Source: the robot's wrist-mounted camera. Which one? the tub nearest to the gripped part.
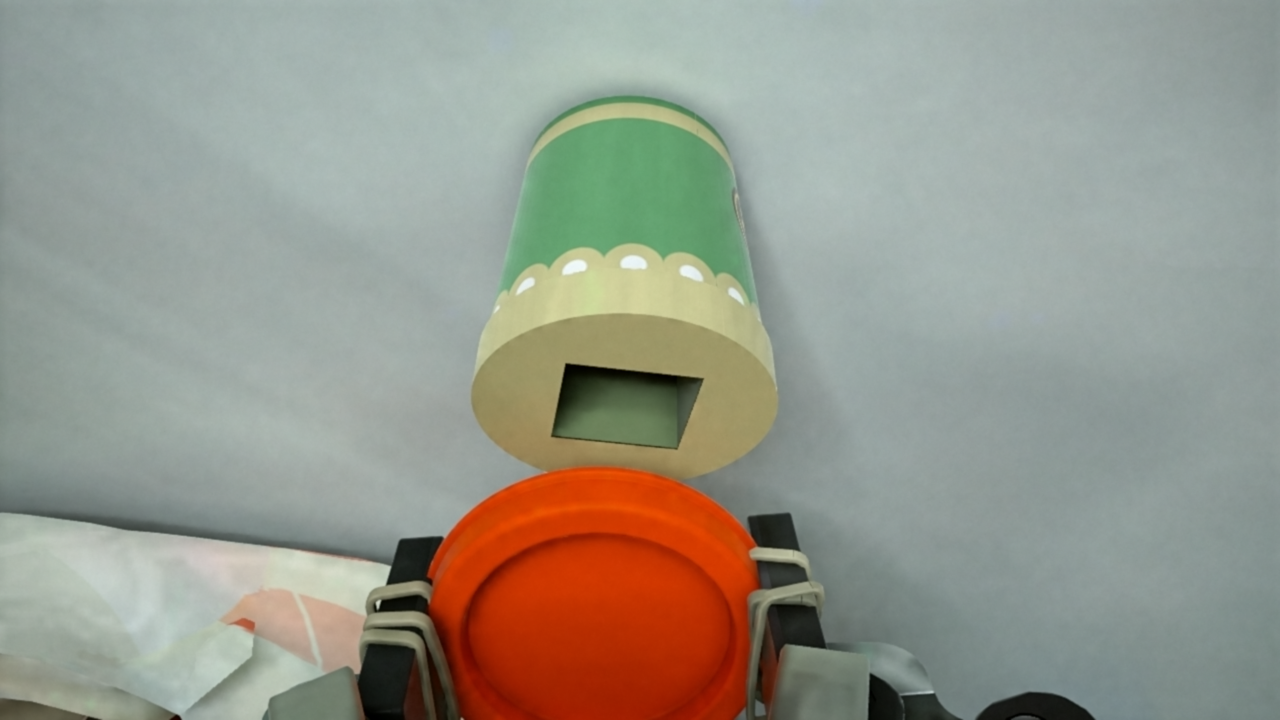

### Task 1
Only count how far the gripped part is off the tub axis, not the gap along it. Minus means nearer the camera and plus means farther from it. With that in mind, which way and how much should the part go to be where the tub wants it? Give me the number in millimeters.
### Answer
-14 mm
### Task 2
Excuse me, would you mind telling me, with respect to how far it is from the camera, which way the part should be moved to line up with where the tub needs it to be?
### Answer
Nearer the camera
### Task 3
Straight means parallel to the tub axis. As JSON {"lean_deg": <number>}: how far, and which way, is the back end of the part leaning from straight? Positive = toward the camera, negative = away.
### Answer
{"lean_deg": 27}
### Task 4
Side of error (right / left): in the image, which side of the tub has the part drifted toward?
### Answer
Left
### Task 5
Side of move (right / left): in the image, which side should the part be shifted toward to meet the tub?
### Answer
Right
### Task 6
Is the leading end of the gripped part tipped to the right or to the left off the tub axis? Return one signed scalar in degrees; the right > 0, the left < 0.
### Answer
0
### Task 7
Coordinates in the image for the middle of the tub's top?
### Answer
[624, 408]
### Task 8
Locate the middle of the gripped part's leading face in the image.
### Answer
[599, 614]
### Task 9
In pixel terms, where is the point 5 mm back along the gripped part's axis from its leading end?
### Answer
[599, 636]
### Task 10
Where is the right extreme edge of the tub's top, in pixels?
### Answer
[777, 413]
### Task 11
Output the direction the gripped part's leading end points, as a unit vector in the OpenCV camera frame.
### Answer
[-0.01, -0.45, 0.89]
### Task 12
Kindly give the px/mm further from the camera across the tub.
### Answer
3.7
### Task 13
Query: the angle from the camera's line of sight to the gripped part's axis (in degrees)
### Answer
40 degrees
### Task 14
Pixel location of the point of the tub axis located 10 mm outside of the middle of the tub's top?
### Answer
[623, 465]
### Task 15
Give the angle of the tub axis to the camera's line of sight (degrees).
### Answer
56 degrees
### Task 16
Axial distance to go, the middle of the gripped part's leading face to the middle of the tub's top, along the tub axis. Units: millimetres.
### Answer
27 mm
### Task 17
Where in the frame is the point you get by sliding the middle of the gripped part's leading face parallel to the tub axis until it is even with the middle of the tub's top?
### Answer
[605, 457]
